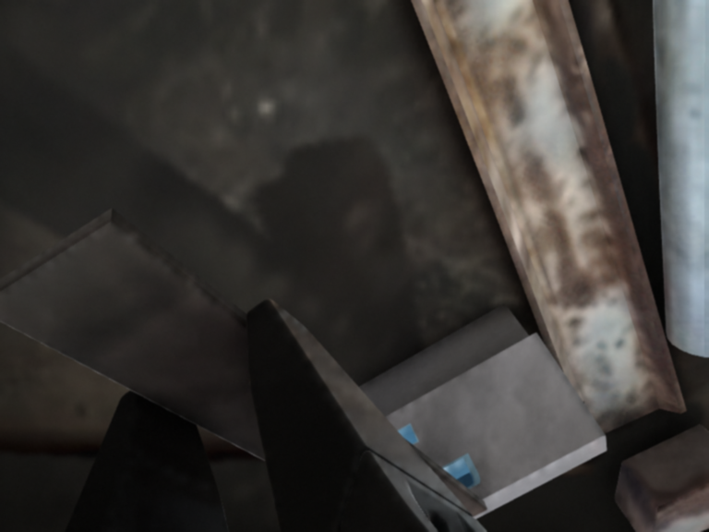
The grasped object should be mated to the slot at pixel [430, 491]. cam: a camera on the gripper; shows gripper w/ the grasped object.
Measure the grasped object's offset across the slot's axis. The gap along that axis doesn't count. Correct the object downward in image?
No
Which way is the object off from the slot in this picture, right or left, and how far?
Right, 7 mm
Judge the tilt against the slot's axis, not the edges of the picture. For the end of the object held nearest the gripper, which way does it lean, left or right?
left
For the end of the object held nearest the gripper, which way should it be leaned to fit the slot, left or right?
right
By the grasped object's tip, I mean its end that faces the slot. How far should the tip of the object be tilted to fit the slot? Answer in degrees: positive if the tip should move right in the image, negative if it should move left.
-9°
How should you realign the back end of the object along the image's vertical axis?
Tilt it down
